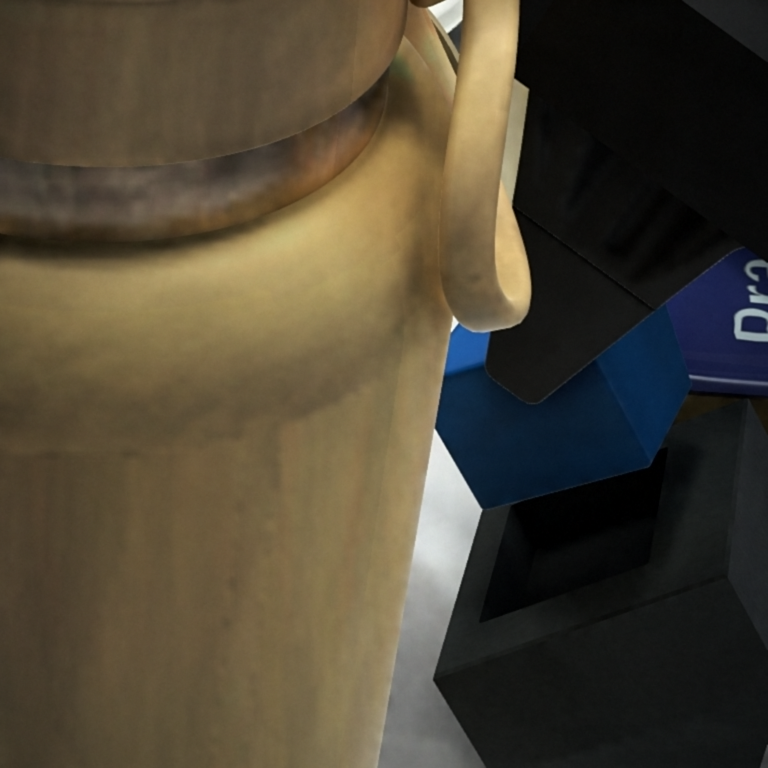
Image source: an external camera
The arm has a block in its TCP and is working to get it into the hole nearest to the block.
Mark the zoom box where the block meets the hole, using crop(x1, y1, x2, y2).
crop(358, 250, 768, 660)
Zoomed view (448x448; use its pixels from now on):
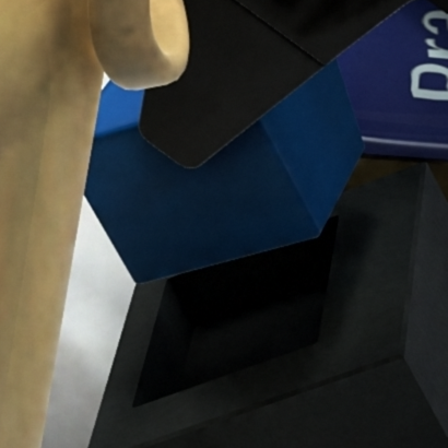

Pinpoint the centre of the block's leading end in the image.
[253, 216]

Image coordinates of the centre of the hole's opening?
[238, 309]

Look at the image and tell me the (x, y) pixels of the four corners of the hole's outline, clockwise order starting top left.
[166, 278], [339, 214], [317, 342], [131, 408]

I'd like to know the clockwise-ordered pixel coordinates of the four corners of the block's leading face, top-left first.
[192, 196], [367, 148], [320, 238], [134, 288]

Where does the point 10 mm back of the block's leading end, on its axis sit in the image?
[230, 163]

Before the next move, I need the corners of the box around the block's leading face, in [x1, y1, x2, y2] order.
[134, 148, 367, 288]

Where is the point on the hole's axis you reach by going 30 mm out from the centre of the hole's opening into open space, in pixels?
[157, 166]

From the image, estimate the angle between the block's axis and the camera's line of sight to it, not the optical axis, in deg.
72

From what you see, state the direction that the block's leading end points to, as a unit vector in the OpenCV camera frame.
[0.39, 0.88, 0.26]

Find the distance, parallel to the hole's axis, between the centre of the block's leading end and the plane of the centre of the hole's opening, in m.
0.016 m

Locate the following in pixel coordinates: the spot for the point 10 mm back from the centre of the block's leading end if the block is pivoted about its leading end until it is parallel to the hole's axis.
[226, 168]

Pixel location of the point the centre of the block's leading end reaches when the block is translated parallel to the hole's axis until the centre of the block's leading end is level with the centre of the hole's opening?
[295, 293]

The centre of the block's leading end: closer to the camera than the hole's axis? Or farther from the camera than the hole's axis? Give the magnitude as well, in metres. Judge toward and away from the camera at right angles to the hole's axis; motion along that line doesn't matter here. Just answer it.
0.006 m closer

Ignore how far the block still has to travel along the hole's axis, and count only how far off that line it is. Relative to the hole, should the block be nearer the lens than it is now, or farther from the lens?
Farther

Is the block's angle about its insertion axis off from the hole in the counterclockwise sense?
No.

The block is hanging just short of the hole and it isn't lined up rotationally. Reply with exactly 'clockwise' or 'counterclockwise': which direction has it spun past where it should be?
clockwise

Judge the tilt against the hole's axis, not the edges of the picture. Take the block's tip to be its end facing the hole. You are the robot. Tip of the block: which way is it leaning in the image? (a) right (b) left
b

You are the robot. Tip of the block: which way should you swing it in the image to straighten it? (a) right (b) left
a

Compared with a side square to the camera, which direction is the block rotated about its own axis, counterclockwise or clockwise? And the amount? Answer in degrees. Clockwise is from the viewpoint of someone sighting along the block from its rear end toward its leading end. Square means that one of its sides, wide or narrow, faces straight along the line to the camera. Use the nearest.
22° clockwise

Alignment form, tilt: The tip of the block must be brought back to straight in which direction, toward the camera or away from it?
The tip must be brought back 5° away from the camera.
